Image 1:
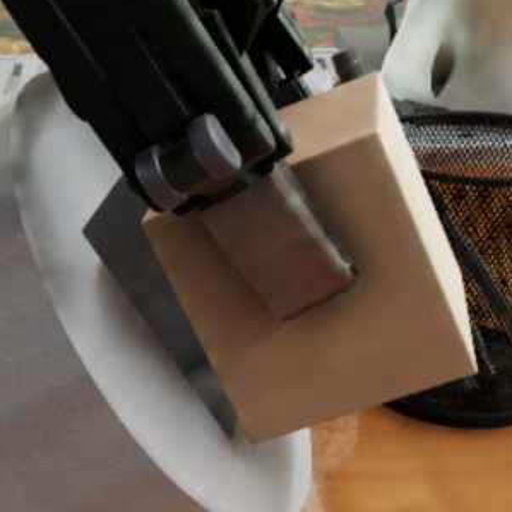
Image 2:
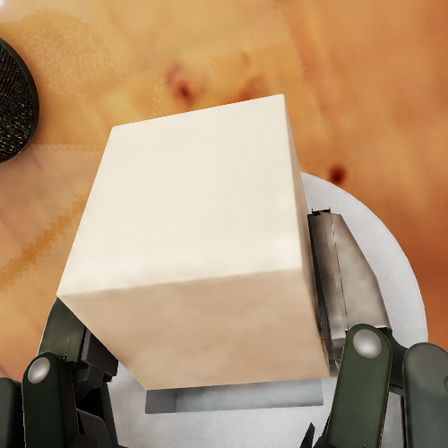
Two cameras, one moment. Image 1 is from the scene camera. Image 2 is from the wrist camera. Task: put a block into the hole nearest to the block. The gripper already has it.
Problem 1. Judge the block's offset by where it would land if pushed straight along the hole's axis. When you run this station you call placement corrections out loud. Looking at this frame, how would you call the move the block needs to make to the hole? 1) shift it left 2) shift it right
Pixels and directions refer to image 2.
1
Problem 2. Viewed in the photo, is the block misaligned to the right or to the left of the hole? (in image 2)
Right
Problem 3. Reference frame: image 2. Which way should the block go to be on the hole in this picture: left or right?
left
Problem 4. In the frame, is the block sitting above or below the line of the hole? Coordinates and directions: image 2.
Above
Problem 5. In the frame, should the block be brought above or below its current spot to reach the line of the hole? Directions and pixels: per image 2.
Below
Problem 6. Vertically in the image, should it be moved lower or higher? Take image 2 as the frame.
Lower
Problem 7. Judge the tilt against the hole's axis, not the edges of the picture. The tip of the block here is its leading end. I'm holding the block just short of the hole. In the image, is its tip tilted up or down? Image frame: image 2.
Down
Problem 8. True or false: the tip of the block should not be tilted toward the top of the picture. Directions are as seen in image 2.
False
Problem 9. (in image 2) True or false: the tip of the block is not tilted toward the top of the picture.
True
